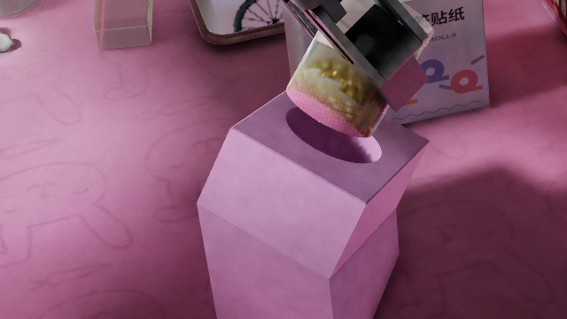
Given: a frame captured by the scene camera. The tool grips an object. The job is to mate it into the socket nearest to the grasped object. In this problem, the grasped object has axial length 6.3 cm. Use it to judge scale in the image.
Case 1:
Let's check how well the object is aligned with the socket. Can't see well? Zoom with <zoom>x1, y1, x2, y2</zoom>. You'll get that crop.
<zoom>240, 20, 450, 230</zoom>
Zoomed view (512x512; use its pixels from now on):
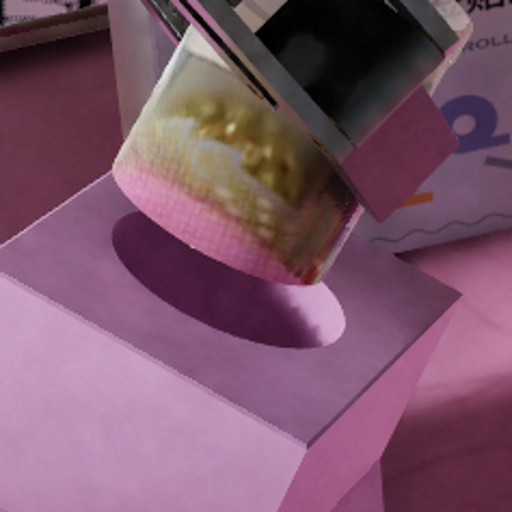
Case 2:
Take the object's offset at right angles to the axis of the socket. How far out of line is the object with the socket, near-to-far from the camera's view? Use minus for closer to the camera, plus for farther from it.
+6 mm
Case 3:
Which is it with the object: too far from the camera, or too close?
Too far from the camera, 6 mm.
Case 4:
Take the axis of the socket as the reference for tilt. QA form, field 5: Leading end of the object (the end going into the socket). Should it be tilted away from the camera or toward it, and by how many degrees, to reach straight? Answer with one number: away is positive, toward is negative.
5°
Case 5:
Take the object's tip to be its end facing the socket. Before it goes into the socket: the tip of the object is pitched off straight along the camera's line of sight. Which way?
Toward the lens
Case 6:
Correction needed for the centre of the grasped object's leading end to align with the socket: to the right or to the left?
Right
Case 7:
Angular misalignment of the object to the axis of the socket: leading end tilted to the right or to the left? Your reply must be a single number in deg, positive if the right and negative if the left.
-4
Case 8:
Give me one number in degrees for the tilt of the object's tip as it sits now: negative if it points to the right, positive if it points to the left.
+4°
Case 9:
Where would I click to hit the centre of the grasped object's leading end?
x=217, y=223
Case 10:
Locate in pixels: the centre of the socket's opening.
x=228, y=277
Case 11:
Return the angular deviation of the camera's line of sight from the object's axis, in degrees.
74°
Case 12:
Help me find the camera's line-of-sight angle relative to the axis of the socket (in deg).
68°
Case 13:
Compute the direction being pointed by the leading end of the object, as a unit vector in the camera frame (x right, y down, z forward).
[-0.47, 0.83, 0.31]
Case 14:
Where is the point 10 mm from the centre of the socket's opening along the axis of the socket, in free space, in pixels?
x=248, y=237
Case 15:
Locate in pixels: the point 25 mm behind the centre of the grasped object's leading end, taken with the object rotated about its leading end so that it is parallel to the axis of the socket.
x=265, y=122
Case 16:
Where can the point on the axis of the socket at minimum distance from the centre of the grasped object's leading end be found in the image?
x=243, y=248
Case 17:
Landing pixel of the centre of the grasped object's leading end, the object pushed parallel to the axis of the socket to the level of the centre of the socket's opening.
x=203, y=253
